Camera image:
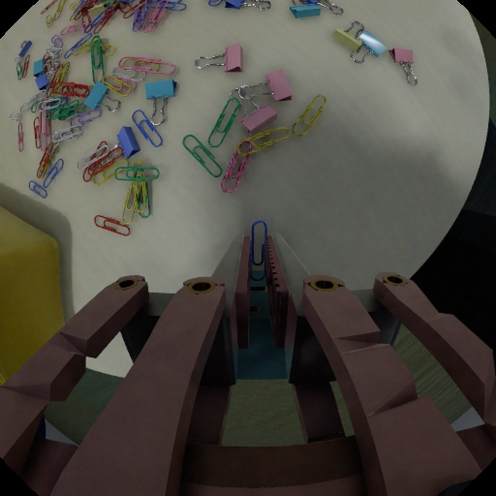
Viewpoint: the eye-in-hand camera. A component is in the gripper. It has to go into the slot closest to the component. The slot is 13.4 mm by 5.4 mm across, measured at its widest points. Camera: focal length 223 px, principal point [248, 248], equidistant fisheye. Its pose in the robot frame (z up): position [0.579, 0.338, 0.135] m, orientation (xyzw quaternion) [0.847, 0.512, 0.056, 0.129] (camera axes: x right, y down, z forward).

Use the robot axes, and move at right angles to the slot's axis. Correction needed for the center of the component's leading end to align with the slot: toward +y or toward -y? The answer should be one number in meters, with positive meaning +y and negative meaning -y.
-0.002
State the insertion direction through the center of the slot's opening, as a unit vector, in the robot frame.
[0.89, -0.46, 0.00]
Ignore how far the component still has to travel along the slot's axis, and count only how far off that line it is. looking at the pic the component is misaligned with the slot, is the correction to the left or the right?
to the left
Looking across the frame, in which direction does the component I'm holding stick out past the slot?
To the right.
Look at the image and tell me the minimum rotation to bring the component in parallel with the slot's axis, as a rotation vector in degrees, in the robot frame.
[-5, -9, 0]
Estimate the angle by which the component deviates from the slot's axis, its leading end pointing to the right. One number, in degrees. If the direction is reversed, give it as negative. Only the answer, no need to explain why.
0.4
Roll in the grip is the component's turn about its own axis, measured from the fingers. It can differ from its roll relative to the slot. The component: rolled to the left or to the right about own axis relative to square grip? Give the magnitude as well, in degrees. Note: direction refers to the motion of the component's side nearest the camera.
Hard to tell from this view: somewhere between 3.0° left and 25.0° right. I'd look again from closer, or from another side.
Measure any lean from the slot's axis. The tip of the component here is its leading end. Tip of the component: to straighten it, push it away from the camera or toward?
Toward
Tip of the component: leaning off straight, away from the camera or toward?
Away
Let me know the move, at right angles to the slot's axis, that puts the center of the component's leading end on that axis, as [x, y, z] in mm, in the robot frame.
[-1.1, -2.1, 0.1]
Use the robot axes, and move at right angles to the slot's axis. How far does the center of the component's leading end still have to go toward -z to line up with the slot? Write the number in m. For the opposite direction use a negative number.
0.000
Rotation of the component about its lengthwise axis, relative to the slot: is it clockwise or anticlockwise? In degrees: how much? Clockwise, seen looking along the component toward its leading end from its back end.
Unclear from this view: probably between 15.0° clockwise and 13.0° anticlockwise. I'd look again from closer, or from another side.
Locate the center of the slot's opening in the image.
[253, 288]
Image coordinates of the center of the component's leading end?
[258, 281]
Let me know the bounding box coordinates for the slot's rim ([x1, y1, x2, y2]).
[240, 286, 266, 291]
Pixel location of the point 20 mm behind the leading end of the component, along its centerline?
[257, 247]
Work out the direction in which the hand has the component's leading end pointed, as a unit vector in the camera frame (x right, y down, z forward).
[0.02, 0.90, 0.44]
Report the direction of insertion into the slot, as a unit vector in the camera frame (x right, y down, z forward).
[0.01, 0.96, 0.28]
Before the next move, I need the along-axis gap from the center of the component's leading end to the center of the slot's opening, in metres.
0.005 m
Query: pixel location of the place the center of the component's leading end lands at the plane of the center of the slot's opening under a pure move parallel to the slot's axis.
[258, 288]
